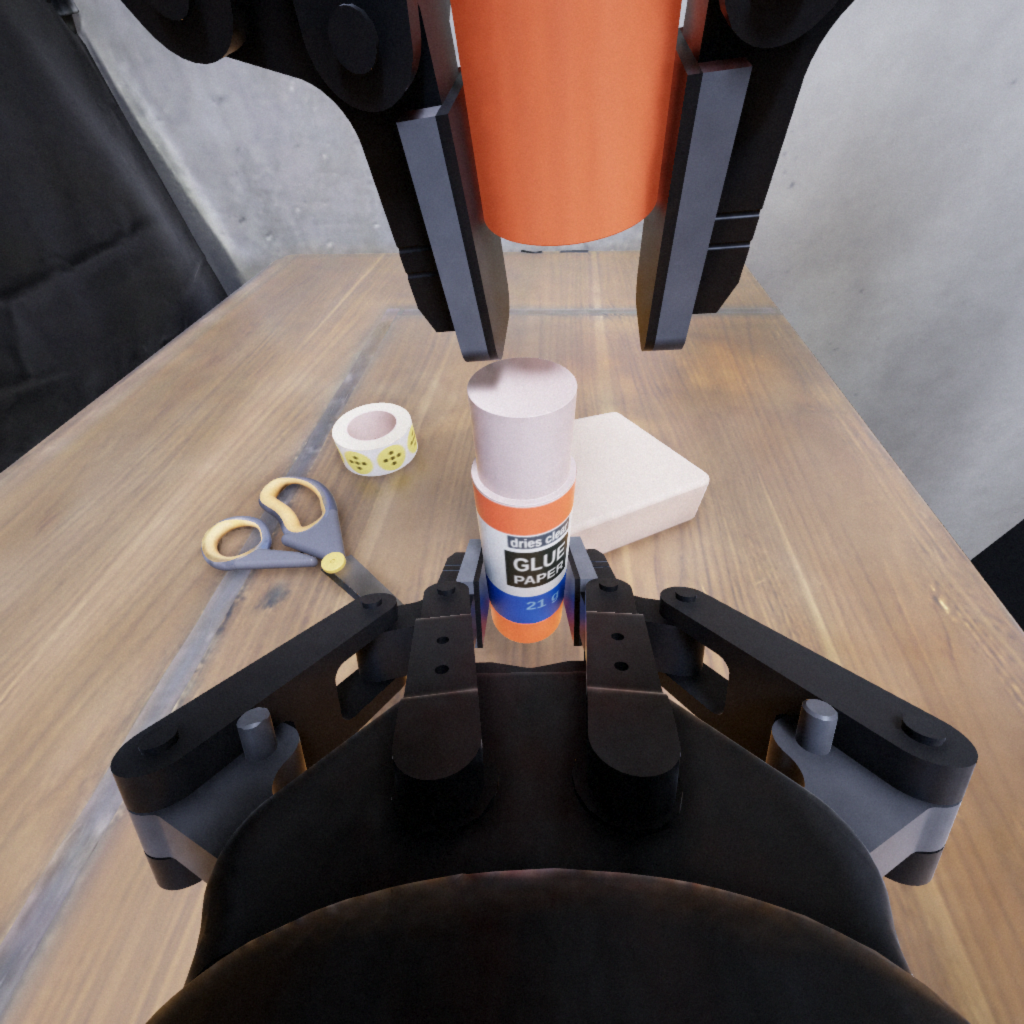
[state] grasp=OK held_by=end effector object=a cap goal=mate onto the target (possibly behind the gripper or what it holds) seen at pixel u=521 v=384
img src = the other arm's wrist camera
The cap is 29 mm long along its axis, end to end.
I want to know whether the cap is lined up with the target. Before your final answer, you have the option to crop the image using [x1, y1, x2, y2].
[310, 10, 900, 600]
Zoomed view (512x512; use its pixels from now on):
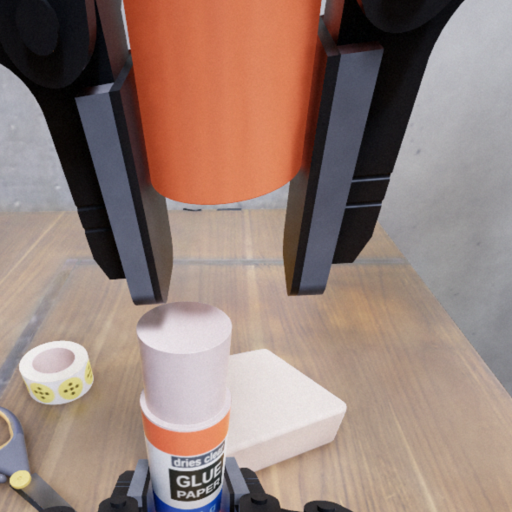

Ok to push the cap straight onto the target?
No. Tilt the cap's rear end 5° right and 8° away from the camera, pivoting on its lower end. Move the cap 7.9 mm left and 0.5 mm away from the camera. Then guide it straight on.

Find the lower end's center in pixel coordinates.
[223, 168]

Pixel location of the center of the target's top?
[183, 324]

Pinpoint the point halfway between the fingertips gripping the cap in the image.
[225, 248]

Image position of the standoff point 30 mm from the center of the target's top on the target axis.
[181, 183]

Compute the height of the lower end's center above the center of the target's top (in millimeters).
32.4 mm

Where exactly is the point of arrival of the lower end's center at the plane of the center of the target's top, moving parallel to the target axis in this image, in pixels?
[215, 325]

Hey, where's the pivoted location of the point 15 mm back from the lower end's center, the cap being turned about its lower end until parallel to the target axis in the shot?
[230, 50]
